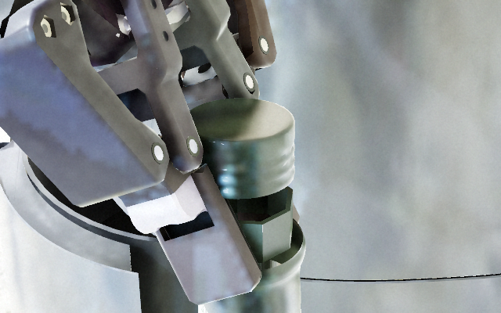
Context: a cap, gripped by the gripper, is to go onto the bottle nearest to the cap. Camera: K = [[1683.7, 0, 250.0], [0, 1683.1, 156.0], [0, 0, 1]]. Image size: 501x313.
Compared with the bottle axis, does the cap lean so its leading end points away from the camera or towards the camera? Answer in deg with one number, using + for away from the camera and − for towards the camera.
-10.2
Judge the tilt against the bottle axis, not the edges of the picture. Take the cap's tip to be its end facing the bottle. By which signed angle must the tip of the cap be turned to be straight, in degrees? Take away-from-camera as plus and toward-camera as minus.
+10.2°
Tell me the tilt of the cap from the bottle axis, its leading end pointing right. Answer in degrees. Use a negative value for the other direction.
+0.5
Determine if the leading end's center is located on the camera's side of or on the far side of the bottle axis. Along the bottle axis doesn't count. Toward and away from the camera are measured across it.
Far side
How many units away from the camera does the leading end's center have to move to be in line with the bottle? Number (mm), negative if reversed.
-3.9
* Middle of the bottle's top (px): [248, 197]
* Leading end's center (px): [239, 174]
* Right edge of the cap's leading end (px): [294, 173]
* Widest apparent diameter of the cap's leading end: 111 px
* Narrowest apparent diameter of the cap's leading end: 48 px
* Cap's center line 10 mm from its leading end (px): [238, 142]
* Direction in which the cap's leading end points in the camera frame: [0.01, 0.91, 0.42]
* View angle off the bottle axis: 53.6 degrees
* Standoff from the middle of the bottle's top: 5.1 mm
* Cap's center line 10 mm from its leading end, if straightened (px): [238, 145]
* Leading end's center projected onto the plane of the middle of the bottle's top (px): [239, 189]
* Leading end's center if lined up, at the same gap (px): [248, 182]
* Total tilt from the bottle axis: 10.2 degrees
